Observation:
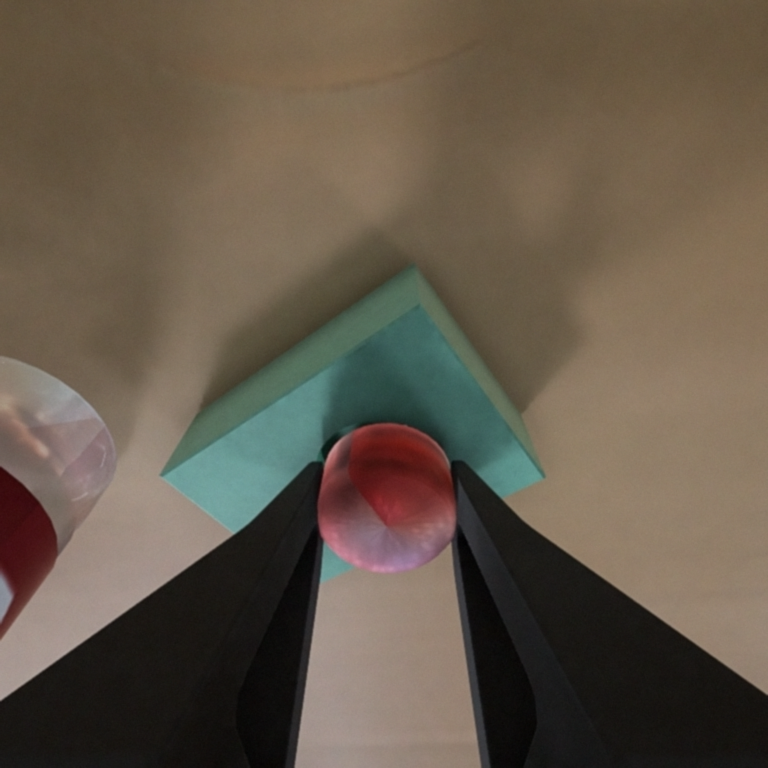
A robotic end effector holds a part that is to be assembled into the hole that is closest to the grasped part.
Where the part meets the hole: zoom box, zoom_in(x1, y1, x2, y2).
zoom_in(290, 340, 530, 580)
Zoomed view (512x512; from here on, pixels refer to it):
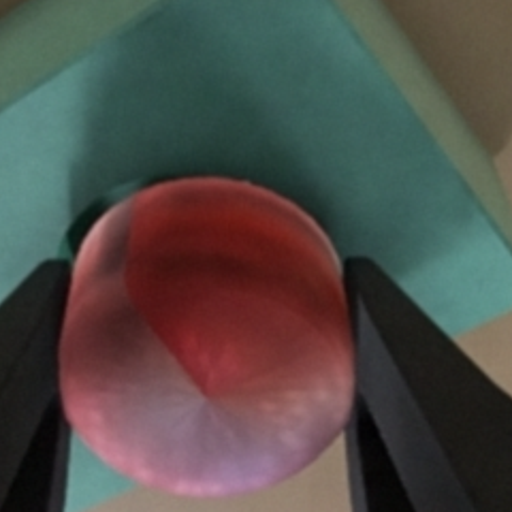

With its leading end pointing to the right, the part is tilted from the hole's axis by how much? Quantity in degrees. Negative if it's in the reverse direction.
0

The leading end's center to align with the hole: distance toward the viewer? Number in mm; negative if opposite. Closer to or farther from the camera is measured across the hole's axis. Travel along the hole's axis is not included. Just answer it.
-0.2

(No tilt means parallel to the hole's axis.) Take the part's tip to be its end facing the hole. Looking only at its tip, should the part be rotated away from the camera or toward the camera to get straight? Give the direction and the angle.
Toward the camera, 4°

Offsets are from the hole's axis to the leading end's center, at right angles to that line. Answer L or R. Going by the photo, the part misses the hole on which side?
R
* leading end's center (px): (208, 292)
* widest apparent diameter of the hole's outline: 281 px
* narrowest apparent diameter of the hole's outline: 212 px
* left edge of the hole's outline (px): (51, 283)
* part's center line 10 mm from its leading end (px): (208, 351)
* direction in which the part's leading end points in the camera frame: [0.00, -0.47, 0.88]
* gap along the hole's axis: 1.3 mm
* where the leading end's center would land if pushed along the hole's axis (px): (208, 285)
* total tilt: 4°
